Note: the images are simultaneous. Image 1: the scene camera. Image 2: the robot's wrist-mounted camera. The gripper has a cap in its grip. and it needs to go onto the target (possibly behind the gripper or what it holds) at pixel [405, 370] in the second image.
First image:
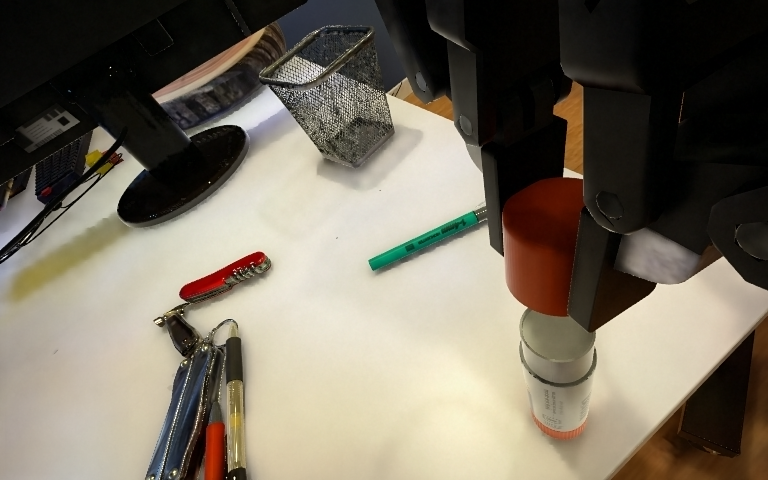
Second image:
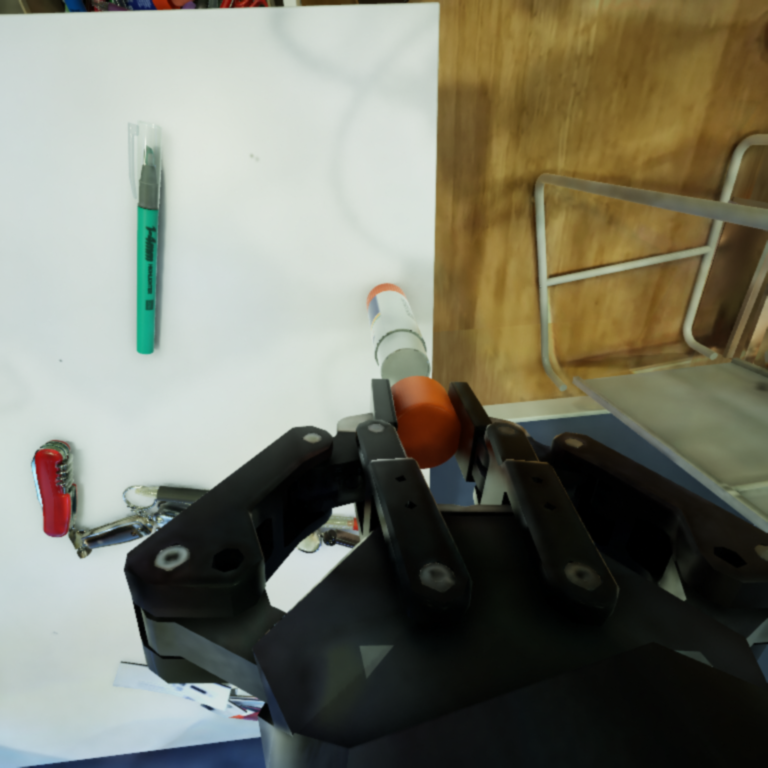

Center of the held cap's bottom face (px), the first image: (555, 276)
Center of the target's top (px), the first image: (556, 328)
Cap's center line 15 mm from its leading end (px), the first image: (558, 239)
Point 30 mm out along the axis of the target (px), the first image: (554, 281)
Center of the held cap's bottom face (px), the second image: (415, 406)
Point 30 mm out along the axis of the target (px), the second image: (415, 405)
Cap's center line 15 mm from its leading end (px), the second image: (421, 424)
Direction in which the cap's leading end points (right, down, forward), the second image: [-0.06, -0.40, 0.92]
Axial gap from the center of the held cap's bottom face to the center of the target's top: 31.9 mm
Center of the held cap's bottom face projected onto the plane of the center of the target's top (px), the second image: (405, 370)
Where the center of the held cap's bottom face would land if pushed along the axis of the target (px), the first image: (556, 327)
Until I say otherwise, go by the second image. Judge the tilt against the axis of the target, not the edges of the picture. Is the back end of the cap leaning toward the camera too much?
Yes
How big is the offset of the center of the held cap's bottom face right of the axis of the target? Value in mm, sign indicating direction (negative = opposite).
0.0
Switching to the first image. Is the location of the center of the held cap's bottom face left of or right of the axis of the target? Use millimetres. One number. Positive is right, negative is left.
0.2
